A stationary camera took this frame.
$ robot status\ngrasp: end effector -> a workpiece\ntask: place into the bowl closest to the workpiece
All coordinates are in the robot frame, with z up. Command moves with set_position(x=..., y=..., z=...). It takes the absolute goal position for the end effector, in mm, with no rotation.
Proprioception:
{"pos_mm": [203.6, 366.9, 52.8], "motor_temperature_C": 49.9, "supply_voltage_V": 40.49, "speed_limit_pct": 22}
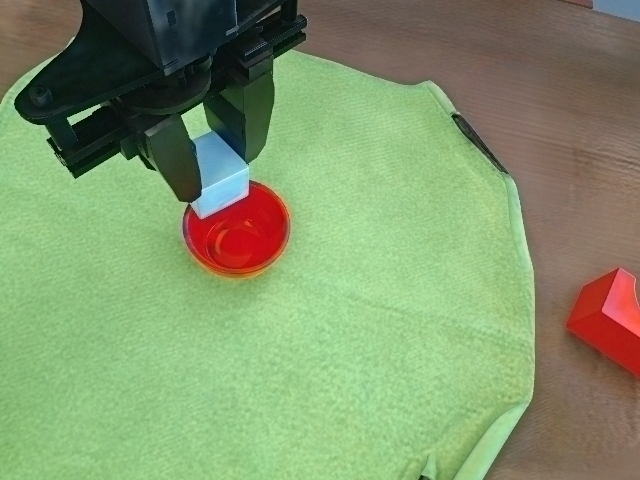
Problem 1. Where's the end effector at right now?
[203.6, 366.9, 52.8]
